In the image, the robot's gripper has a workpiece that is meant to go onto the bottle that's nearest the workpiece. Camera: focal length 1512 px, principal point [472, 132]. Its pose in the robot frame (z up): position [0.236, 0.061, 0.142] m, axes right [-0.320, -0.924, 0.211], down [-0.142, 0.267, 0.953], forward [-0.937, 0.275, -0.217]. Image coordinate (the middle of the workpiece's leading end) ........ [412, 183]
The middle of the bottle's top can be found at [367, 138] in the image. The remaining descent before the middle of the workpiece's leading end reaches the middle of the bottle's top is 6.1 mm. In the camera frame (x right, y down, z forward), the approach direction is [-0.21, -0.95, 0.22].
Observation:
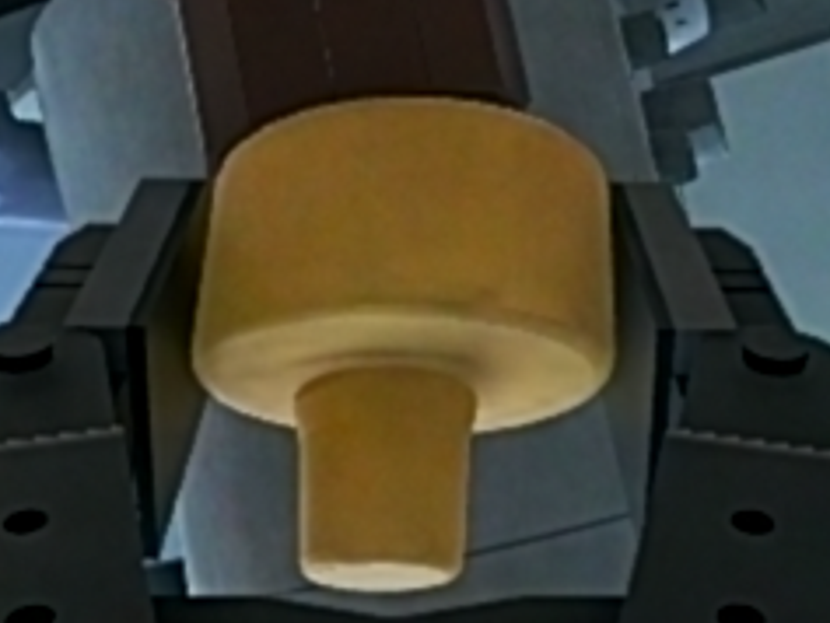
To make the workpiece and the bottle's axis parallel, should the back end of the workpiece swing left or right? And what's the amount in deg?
11° right

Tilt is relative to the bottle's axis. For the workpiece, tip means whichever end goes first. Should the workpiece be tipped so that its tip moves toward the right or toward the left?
Its tip should move toward the left.

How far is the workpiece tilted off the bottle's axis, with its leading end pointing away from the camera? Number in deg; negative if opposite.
14

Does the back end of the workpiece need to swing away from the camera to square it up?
Yes

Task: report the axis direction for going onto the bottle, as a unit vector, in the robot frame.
[0.00, 0.00, -1.00]

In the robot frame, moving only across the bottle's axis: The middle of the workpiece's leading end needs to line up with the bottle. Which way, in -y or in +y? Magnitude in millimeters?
4.2 mm +y

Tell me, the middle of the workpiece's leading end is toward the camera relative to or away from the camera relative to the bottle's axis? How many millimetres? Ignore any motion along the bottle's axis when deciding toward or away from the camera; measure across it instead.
2.3 mm toward

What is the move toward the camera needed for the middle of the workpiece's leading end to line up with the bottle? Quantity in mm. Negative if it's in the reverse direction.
-2.3

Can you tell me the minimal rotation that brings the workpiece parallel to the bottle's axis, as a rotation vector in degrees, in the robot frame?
[6, -17, 0]
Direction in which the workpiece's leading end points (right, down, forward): [-0.01, -0.89, 0.45]
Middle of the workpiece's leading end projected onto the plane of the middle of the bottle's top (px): [400, 126]
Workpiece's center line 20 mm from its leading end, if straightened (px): [453, 374]
